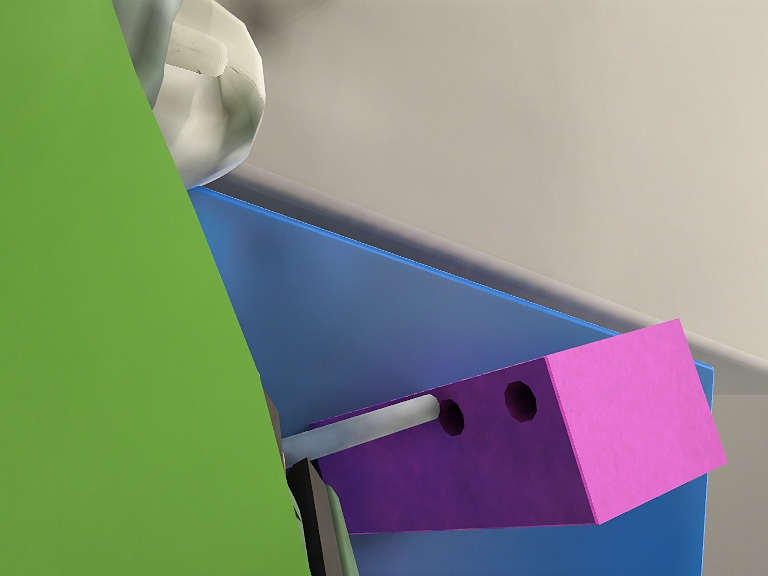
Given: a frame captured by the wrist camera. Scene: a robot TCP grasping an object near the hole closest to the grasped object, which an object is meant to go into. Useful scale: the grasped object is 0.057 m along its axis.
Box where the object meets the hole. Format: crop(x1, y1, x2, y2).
crop(300, 330, 490, 520)
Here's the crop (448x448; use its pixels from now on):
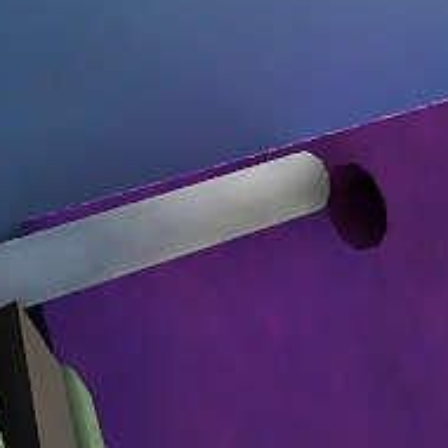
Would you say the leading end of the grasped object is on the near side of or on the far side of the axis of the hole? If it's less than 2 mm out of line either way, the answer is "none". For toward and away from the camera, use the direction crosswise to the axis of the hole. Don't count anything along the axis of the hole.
far side
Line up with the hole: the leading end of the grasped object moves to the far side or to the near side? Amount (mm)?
near side, 3 mm
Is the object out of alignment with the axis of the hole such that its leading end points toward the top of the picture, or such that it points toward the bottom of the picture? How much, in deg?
up, 1 degree
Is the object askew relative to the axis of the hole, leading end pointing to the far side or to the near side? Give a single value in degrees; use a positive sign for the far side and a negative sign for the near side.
-1
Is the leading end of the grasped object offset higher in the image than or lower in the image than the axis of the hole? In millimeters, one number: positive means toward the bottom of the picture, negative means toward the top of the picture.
-4
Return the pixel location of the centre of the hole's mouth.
[355, 206]
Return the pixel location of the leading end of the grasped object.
[315, 179]
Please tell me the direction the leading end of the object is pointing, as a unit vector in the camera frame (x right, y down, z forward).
[0.82, -0.16, 0.56]
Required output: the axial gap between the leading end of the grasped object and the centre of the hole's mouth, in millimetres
1 mm
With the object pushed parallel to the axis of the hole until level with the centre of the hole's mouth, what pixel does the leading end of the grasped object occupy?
[325, 176]
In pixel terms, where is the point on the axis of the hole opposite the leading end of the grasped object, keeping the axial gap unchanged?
[345, 210]
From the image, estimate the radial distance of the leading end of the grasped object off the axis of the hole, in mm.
5 mm
